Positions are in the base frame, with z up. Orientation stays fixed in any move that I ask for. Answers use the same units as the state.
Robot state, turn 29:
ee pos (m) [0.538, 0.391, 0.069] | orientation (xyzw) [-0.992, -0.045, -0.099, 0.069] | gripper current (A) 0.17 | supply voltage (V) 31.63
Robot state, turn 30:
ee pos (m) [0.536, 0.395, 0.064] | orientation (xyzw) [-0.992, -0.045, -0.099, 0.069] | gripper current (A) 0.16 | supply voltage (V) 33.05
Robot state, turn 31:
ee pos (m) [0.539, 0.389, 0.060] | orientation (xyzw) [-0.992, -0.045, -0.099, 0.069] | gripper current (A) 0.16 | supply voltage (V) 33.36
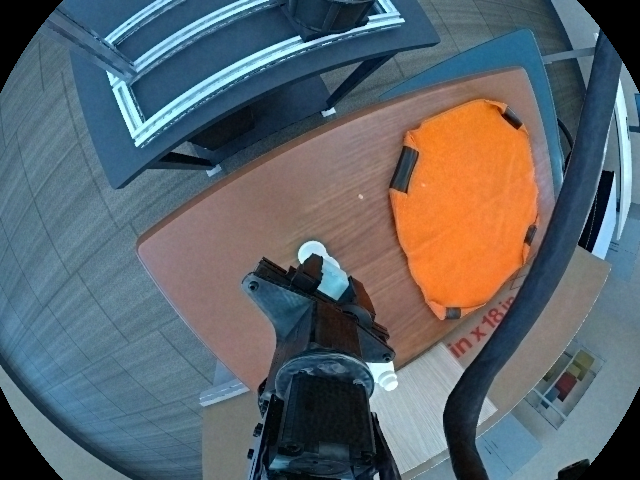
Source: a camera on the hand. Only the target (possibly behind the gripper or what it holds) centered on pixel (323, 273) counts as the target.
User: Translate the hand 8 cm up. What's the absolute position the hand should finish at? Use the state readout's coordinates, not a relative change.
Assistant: [0.539, 0.389, 0.140]
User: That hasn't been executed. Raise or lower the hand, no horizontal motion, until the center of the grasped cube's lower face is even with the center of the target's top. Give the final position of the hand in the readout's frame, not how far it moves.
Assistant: [0.539, 0.389, 0.054]
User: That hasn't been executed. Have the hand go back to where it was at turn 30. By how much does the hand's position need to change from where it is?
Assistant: [-0.003, 0.006, 0.004]
